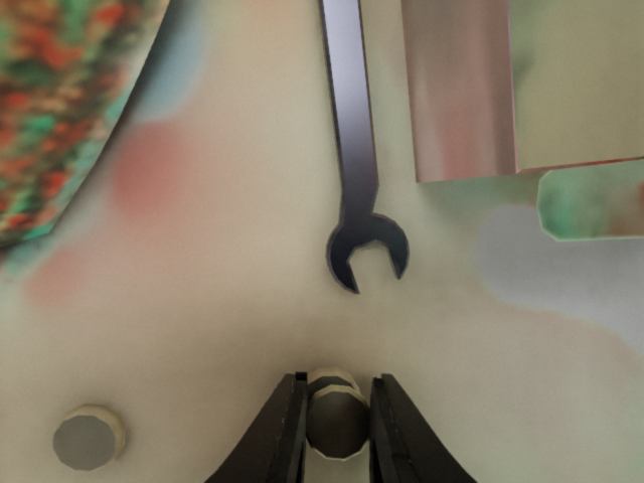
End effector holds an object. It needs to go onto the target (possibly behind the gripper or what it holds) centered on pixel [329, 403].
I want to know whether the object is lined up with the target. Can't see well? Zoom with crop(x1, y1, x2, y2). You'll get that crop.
crop(290, 340, 420, 470)
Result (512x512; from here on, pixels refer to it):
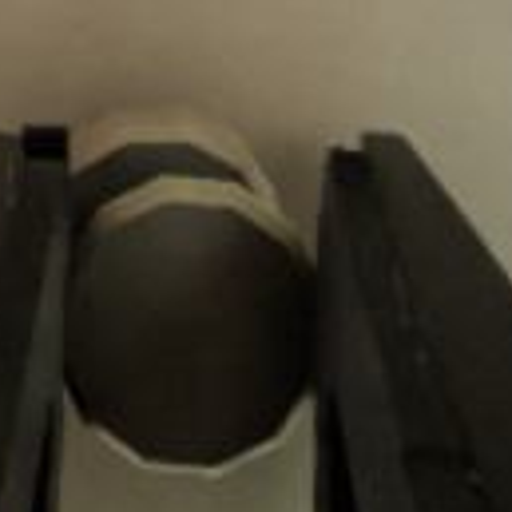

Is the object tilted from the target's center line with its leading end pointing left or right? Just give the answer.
Right

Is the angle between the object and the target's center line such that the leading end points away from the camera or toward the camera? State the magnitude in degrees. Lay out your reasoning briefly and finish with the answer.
Leading end at (189, 309)
10 mm back along its center line: (191, 364)
If it were straight, that would be at (212, 411)
The difference has a component of 46.0 px toward the camera
At about 17.12 px/mm, that's 46.0 / 17.12 = 2.7 mm
Its tail end leans asin(2.7 / 10) = 16° that way, so its leading end points away from the camera
Answer: Away, 16°

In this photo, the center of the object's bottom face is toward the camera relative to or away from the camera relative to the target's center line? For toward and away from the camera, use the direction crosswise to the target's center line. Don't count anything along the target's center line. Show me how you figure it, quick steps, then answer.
Leading end at (189, 309), target at (155, 251)
Gap along the axis ≈ 3.6 mm
Pushed straight on, it lands at (182, 278)
Its miss has a component of 32.0 px away from the camera
Scale that way ≈ 15.01 px/mm
Offset = 32.0 / 15.01 = 2.1 mm
Answer: Away

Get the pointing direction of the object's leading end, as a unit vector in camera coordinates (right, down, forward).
[0.03, 0.14, 0.99]

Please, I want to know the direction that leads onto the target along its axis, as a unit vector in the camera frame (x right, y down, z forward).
[-0.09, -0.12, 0.99]
